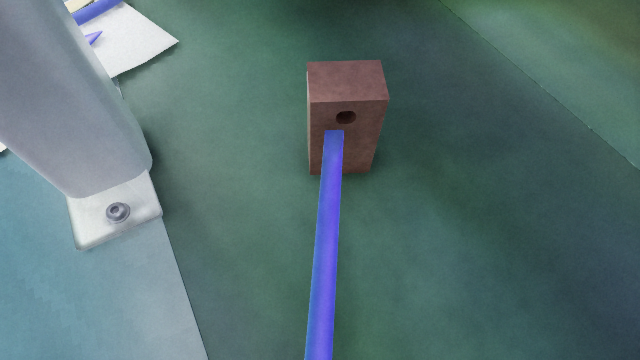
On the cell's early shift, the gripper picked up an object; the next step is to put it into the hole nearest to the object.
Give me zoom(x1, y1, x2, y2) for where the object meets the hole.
zoom(300, 80, 400, 180)
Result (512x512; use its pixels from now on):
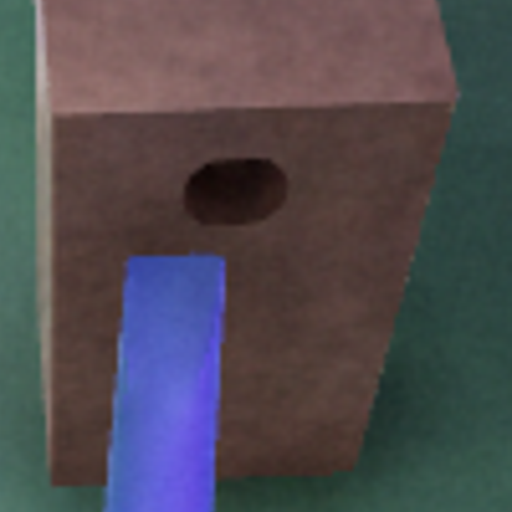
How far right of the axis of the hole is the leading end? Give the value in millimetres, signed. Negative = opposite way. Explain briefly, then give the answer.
Leading end at (176, 257), hole at (235, 193)
Gap along the axis ≈ 7.0 mm
Pushed straight in, it lands at (168, 195)
Its miss has a component of 66.5 px left
Scale that way ≈ 11.47 px/mm
Offset = 66.5 / 11.47 = 5.8 mm
Final answer: -5.8
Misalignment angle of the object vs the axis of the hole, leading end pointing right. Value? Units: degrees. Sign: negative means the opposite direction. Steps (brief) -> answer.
Leading end at (176, 257)
20 mm back along its center line: (162, 453)
If it were straight, that would be at (200, 454)
The difference has a component of 37.0 px left
At about 12.6 px/mm, that's 37.0 / 12.6 = 2.9 mm
Its back end leans asin(2.9 / 20) = 8° that way, so its leading end points right
Final answer: +8
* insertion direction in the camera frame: [-0.07, -0.86, 0.51]
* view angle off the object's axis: 50 degrees
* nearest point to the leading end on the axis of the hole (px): (244, 255)
